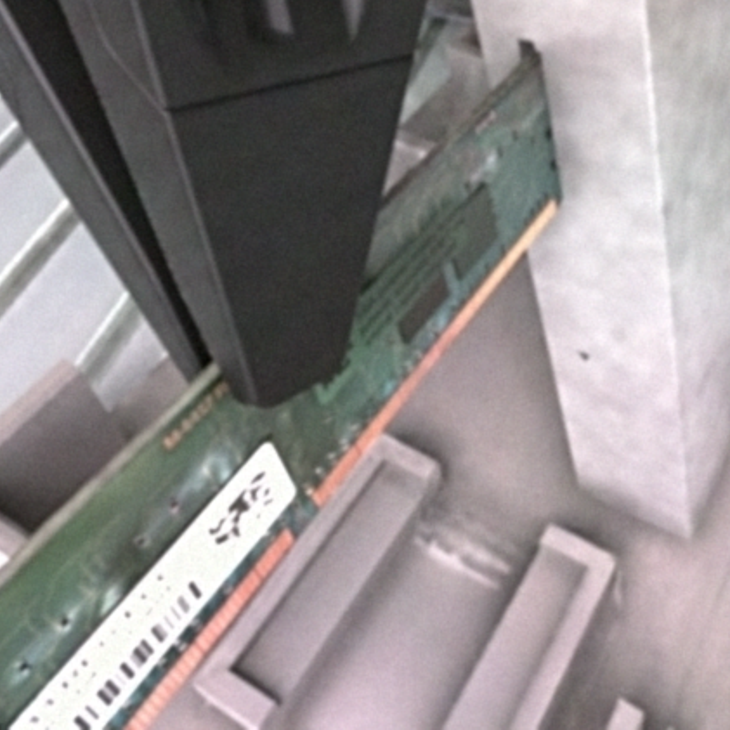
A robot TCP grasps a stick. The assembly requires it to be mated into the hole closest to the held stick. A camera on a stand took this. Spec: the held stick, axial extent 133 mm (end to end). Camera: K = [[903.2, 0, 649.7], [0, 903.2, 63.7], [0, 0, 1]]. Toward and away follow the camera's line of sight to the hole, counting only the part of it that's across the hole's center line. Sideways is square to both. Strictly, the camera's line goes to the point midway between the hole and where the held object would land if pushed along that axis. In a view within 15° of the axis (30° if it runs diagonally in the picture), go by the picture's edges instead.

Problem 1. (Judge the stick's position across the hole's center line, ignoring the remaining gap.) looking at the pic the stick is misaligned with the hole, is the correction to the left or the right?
to the left
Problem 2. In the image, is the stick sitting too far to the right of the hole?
Yes
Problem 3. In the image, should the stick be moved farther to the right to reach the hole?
No
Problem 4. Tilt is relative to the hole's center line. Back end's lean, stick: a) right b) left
b
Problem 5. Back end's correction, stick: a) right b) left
a
